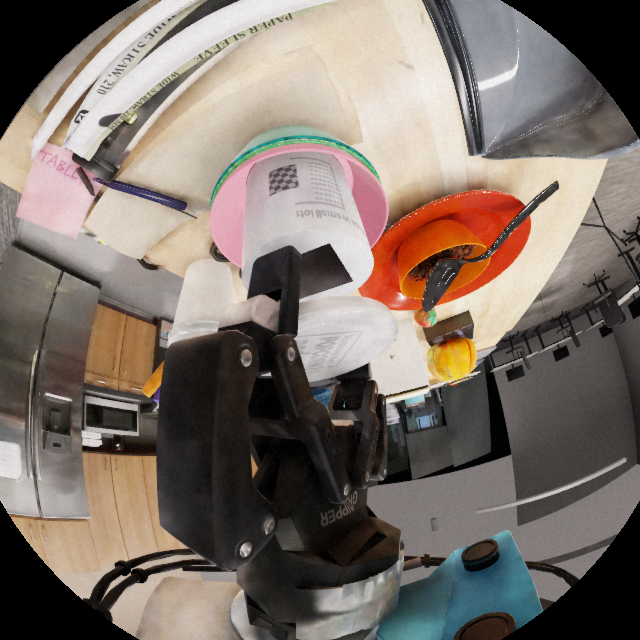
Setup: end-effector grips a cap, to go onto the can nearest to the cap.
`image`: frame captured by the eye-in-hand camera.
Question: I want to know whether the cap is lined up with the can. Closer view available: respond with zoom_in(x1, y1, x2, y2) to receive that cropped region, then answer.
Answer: zoom_in(190, 170, 440, 420)
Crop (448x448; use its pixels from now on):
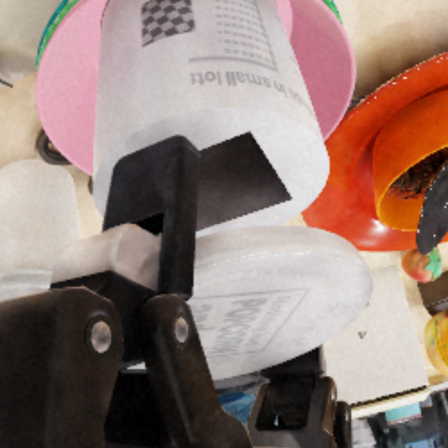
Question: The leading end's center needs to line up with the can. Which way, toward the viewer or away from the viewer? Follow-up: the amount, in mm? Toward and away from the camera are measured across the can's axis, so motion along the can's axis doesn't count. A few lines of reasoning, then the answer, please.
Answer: Leading end at [230, 310], can at [212, 192]
Gap along the axis ≈ 38.5 mm
Pushed straight on, it lands at [211, 194]
Its miss has a component of 2.2 px away from the viewer
Scale that way ≈ 1.77 px/mm
Offset = 2.2 / 1.77 = 1.2 mm
Final answer: toward, 1.2 mm
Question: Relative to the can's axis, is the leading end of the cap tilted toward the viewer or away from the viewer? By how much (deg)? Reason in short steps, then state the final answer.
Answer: Leading end at [230, 310]
10 mm back along its center line: [238, 343]
If it were straight, that would be at [235, 344]
The difference has a component of 1.0 px toward the viewer
At about 0.92 px/mm, that's 1.0 / 0.92 = 1.1 mm
Its rear end leans asin(1.1 / 10) = 6° that way, so its leading end points away from the viewer
Final answer: away, 6°
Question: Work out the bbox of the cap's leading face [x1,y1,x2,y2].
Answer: [88, 223, 363, 363]
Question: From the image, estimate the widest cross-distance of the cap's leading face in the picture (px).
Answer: 280 px
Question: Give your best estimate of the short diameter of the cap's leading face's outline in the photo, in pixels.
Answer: 125 px
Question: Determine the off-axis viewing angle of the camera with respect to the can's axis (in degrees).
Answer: 56°
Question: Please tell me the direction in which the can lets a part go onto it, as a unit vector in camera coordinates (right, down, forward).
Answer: [-0.16, -0.90, 0.40]
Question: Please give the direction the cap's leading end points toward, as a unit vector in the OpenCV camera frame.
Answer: [-0.22, -0.84, 0.50]
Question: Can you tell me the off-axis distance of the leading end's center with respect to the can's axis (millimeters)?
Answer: 1.3 mm
